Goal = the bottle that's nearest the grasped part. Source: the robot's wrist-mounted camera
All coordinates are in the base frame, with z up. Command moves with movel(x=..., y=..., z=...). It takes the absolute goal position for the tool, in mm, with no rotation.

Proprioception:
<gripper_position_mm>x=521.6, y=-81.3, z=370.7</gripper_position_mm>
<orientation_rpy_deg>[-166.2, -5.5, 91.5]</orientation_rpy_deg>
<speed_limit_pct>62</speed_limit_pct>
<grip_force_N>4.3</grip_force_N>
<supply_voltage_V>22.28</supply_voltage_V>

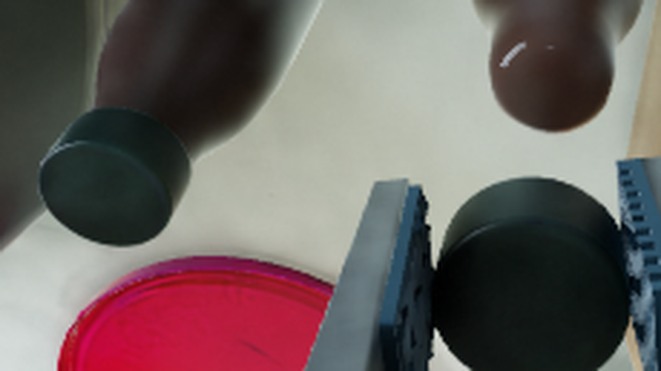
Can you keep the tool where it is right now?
movel(x=521.6, y=-81.3, z=370.7)
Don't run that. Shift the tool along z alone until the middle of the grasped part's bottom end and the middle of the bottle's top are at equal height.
movel(x=521.6, y=-81.3, z=325.8)
